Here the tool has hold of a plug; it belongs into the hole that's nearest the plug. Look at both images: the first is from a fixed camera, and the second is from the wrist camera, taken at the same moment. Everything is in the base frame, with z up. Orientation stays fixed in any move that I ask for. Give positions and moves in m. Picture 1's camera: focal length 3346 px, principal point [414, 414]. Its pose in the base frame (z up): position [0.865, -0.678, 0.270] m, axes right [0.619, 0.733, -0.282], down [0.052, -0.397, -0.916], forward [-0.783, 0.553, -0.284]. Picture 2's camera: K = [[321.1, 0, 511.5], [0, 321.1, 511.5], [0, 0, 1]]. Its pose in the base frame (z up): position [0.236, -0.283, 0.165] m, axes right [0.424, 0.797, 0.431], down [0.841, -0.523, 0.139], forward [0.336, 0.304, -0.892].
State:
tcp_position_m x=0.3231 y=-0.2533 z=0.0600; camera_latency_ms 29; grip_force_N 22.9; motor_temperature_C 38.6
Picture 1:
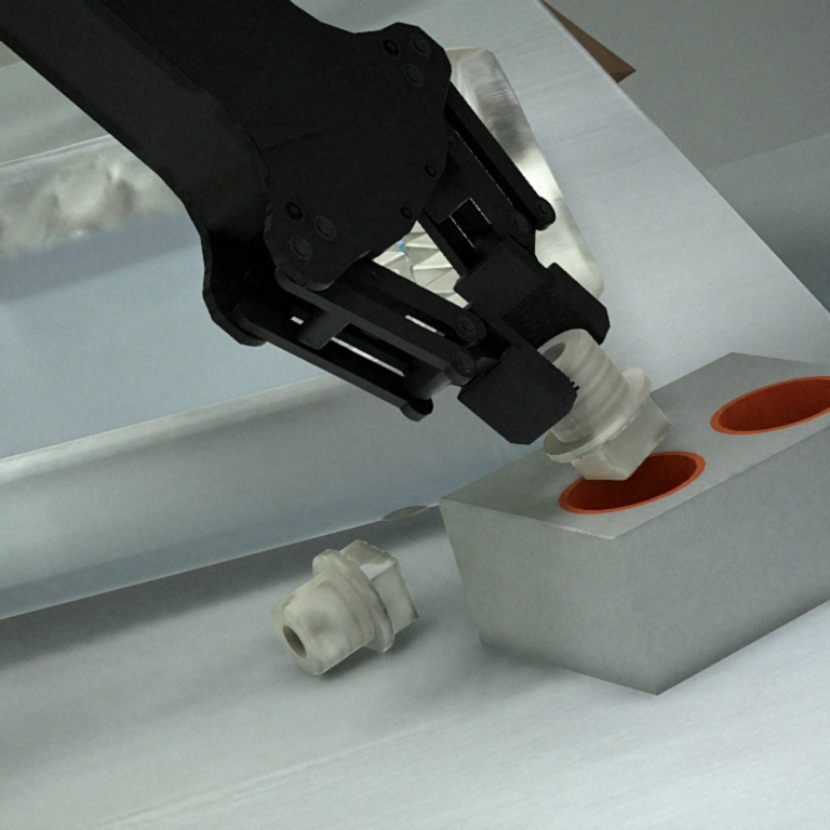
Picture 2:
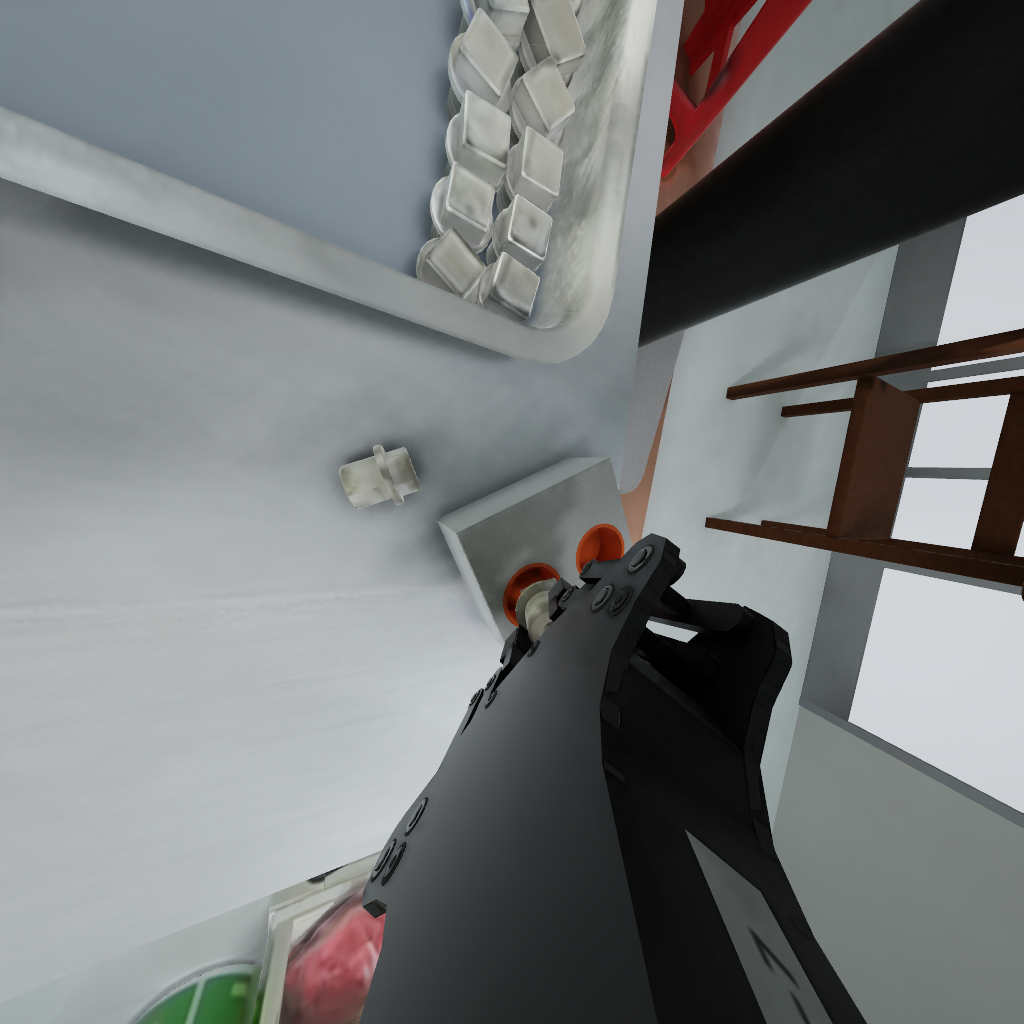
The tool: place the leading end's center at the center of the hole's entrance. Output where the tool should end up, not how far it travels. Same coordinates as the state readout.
x=0.3228 y=-0.2549 z=0.0540

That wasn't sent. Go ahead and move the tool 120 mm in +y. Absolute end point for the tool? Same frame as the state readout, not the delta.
x=0.3231 y=-0.1333 z=0.0600
